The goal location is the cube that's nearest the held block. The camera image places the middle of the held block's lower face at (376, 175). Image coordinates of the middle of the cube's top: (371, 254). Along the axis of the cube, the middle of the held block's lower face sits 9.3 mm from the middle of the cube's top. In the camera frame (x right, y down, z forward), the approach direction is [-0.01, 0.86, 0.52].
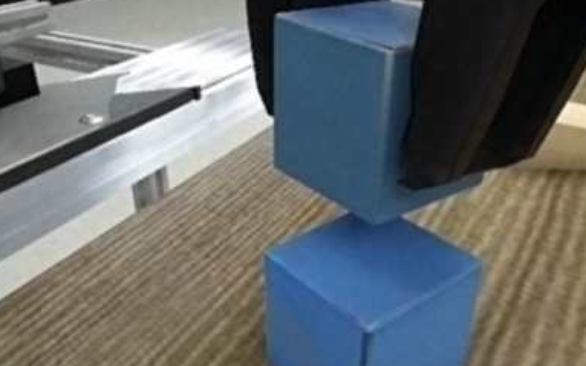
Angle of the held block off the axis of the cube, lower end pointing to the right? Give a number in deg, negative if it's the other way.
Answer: -1

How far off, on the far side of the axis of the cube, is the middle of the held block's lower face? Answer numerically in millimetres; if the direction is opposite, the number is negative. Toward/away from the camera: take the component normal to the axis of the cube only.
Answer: 14.0

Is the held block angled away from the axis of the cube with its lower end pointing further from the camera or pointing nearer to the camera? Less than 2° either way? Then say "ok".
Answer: ok

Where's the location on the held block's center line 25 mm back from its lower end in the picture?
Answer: (389, 46)

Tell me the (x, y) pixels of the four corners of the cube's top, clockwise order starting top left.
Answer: (256, 249), (373, 199), (488, 260), (368, 332)

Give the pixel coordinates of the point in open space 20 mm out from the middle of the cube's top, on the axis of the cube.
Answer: (378, 155)

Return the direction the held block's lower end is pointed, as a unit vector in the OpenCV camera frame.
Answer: [-0.04, 0.86, 0.50]

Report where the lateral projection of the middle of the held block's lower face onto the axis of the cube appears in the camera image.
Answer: (374, 210)

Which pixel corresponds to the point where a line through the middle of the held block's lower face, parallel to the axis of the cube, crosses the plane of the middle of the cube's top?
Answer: (373, 216)

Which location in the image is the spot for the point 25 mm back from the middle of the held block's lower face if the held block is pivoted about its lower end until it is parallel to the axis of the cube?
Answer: (386, 47)
